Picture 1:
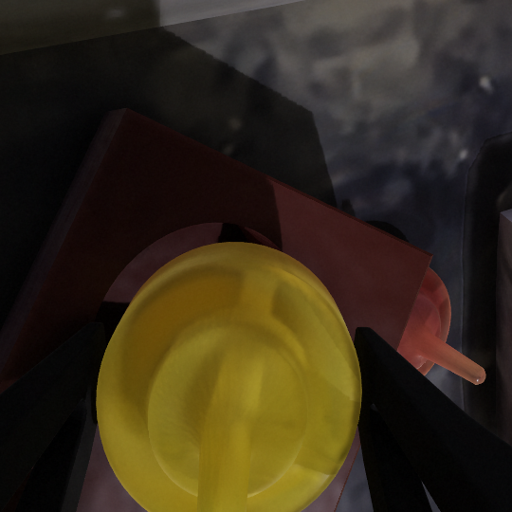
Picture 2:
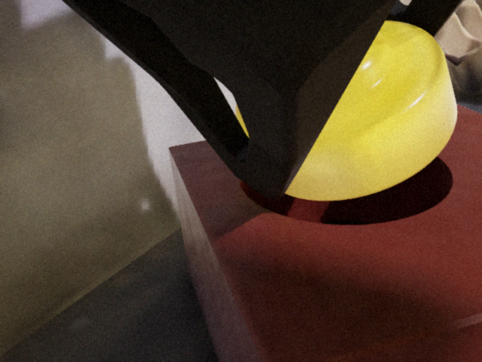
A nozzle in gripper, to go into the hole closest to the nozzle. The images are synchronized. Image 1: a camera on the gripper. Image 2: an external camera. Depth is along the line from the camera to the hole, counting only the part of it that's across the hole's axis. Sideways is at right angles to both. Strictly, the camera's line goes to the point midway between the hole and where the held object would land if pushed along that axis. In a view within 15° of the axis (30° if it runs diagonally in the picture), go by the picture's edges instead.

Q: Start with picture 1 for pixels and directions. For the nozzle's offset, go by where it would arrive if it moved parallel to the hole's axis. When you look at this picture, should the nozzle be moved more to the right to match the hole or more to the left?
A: left

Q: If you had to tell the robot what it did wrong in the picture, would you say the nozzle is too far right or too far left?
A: I'd say it's too far right.

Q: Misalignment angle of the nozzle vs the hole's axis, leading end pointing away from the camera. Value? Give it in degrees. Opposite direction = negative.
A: 14

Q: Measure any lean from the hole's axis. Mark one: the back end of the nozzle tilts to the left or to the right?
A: left

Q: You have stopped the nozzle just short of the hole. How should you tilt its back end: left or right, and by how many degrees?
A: Right, 17°

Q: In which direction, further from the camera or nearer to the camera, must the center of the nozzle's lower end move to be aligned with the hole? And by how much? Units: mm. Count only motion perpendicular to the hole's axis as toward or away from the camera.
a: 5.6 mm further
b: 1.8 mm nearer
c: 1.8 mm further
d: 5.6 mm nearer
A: b

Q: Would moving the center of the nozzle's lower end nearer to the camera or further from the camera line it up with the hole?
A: Nearer

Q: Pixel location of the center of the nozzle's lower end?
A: [230, 361]

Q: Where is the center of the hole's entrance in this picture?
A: [205, 338]

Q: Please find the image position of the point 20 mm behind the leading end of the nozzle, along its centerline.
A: [227, 413]

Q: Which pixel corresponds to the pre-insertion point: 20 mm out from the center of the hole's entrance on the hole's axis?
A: [233, 379]

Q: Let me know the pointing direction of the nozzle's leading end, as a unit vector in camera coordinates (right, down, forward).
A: [0.01, -0.02, 1.00]

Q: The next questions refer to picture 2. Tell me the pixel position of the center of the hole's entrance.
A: [341, 171]

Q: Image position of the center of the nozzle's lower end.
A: [348, 127]

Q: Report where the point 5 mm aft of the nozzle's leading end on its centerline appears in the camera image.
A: [343, 112]

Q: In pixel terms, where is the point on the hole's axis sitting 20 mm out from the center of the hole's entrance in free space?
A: [340, 100]

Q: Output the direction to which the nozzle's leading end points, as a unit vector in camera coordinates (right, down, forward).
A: [0.39, 0.72, 0.58]

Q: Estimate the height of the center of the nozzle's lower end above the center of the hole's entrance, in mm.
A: 12.0 mm

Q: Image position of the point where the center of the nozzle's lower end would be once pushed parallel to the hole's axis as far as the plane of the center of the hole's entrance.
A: [348, 168]

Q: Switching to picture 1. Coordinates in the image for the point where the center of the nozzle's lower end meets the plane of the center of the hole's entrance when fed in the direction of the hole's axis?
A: [214, 338]

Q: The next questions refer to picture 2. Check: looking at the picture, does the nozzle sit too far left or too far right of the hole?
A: Too far right
